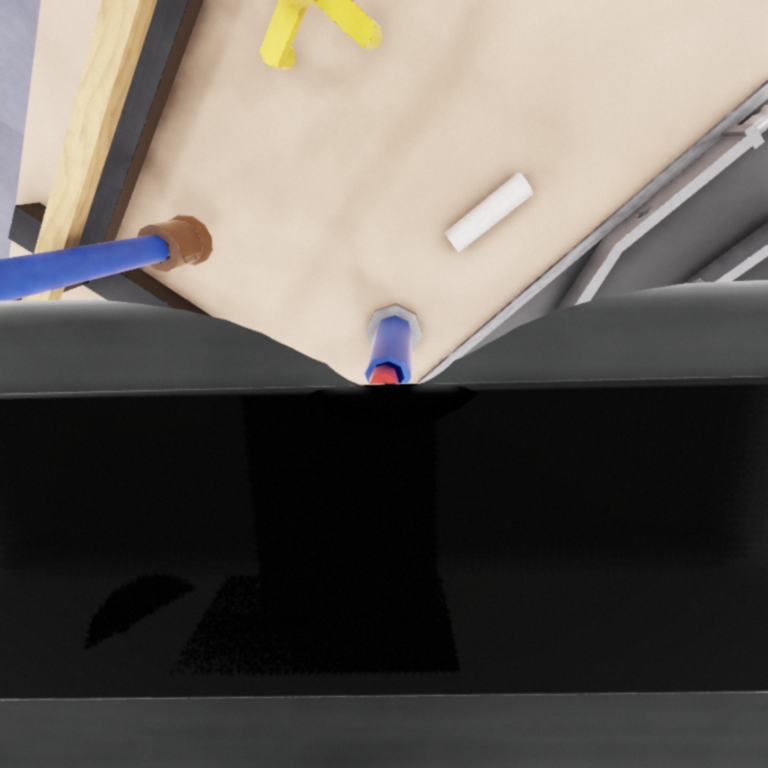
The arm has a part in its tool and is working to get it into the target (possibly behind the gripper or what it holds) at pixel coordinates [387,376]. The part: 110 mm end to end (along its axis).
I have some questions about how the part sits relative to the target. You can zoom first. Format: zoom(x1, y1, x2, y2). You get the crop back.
zoom(340, 350, 440, 450)
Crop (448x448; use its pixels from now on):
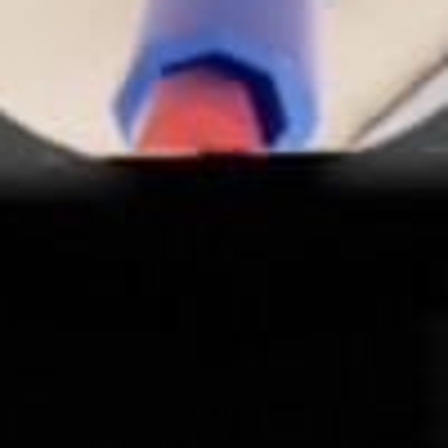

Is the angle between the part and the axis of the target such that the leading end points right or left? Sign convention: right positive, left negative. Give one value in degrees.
-3

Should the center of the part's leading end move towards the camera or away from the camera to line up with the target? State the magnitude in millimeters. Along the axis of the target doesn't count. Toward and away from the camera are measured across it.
0.3 mm towards

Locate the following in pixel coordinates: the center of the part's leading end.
(196, 125)

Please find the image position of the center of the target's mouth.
(214, 117)

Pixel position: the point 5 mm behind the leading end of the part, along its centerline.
(196, 135)

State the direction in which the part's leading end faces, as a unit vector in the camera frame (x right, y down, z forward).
[0.00, -0.30, 0.95]

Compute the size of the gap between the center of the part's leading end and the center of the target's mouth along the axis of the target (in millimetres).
2.8

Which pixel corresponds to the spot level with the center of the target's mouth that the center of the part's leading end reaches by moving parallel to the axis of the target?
(197, 117)
